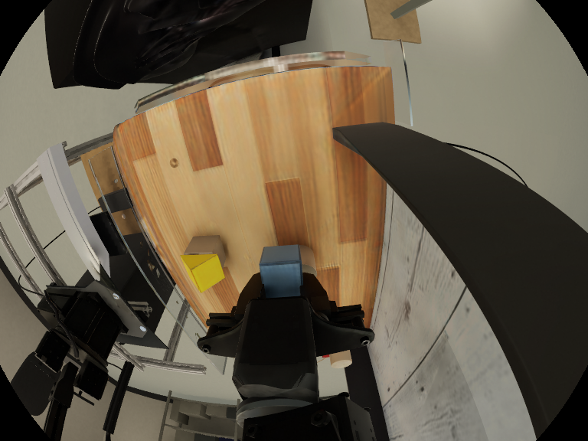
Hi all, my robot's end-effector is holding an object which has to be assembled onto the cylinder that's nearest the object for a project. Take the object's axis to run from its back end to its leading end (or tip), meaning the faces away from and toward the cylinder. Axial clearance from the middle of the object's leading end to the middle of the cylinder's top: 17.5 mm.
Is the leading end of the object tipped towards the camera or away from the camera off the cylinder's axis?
Away
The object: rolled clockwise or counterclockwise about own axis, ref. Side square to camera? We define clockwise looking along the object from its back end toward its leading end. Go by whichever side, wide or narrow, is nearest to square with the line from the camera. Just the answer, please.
Counterclockwise
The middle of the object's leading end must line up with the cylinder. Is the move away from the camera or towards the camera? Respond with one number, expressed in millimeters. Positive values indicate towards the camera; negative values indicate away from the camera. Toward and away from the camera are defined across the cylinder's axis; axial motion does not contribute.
-15.0
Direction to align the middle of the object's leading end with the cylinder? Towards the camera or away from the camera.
Away
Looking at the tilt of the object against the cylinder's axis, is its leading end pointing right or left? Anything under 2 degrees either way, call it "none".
none
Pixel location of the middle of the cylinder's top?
(301, 276)
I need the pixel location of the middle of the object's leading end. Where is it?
(284, 278)
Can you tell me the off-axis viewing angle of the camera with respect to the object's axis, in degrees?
32
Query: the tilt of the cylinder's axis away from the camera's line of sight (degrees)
44
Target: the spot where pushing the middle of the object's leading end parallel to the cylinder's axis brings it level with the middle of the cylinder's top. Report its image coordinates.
(284, 264)
